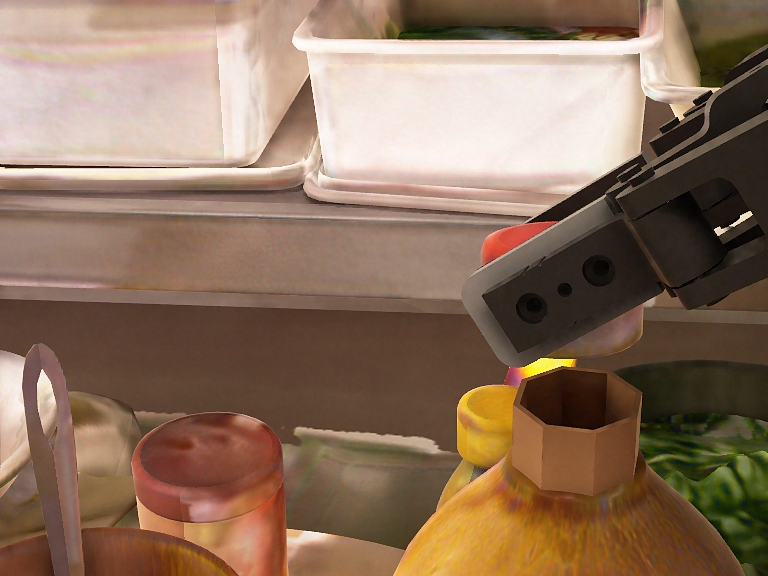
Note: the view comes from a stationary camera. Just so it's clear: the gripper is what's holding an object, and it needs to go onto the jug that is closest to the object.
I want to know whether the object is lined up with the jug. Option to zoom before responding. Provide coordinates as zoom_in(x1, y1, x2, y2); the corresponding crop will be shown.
zoom_in(430, 230, 750, 550)
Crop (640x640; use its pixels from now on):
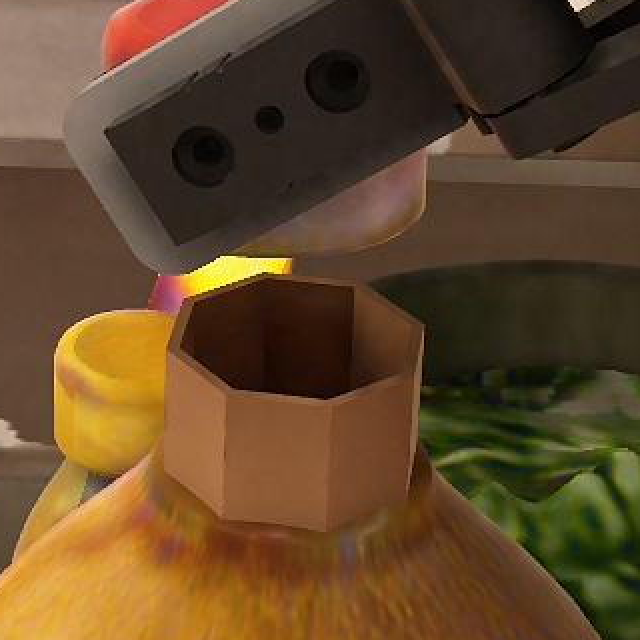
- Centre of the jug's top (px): [296, 335]
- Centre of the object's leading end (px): [261, 207]
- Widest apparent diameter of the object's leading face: 323 px
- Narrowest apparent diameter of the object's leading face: 103 px
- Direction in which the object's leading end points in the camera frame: [0.02, 0.96, 0.29]
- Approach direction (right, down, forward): [0.03, 0.89, 0.46]
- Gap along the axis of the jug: 18.3 mm
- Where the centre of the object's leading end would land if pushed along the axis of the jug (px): [257, 347]
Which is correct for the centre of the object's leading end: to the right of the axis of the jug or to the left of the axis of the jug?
Left
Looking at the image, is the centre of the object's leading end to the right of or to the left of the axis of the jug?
Left
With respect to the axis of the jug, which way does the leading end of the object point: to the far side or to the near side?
Near side
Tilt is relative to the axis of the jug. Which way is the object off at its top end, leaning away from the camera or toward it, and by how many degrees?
Away from the camera, 10.2°
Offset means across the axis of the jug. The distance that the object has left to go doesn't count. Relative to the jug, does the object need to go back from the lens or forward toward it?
Back from the lens, 3.0 mm.
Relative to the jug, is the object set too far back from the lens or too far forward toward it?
Too far forward toward the lens, 3.0 mm.
